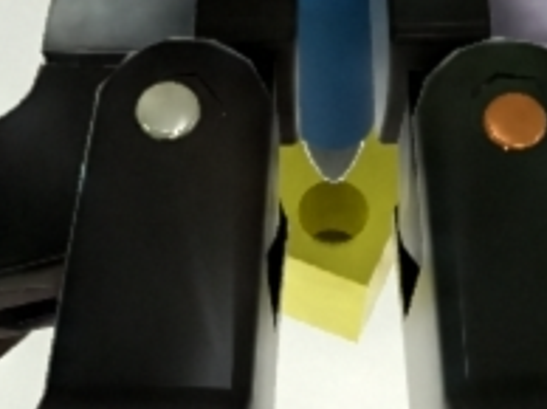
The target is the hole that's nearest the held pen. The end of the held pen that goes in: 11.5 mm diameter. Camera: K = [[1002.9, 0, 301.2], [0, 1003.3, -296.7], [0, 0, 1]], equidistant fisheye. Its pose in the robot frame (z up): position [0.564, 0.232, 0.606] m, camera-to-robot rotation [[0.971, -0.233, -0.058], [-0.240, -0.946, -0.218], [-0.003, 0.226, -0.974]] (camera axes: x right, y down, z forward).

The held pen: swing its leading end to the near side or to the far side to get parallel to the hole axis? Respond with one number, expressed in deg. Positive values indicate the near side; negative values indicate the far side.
-7
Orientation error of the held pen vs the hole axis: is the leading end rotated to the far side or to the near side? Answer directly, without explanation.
Near side
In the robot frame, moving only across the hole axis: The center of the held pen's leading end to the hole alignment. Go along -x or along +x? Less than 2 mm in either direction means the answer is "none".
none
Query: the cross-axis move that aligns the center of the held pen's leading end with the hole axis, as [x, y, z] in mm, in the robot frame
[0.6, 1.2, -2.5]
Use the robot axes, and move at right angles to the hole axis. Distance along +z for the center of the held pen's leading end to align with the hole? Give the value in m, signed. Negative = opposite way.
-0.0025
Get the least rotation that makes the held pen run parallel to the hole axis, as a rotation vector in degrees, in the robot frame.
[7, -2, 0]
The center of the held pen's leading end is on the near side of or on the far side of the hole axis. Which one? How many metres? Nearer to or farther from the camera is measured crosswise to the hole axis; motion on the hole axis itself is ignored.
Near side, 0.0028 m
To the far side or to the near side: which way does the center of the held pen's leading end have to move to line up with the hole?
Far side
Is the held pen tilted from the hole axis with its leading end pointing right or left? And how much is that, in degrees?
Right, 1 degree
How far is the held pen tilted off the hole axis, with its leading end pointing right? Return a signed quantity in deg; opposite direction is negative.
+1
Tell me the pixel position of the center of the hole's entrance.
(333, 211)
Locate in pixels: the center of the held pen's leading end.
(333, 170)
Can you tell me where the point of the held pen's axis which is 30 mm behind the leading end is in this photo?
(334, 55)
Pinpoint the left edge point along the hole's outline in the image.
(297, 210)
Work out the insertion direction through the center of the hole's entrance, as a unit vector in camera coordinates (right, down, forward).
[0.01, 0.75, 0.66]
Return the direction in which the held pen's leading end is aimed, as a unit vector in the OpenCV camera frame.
[0.02, 0.83, 0.56]
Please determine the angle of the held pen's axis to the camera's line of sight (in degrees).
29 degrees
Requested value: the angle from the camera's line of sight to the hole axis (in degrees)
20 degrees
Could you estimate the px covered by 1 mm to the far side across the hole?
5.3
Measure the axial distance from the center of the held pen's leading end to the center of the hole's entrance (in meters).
0.0261 m
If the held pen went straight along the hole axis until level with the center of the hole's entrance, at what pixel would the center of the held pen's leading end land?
(331, 226)
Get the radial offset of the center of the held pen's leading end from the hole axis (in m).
0.0028 m
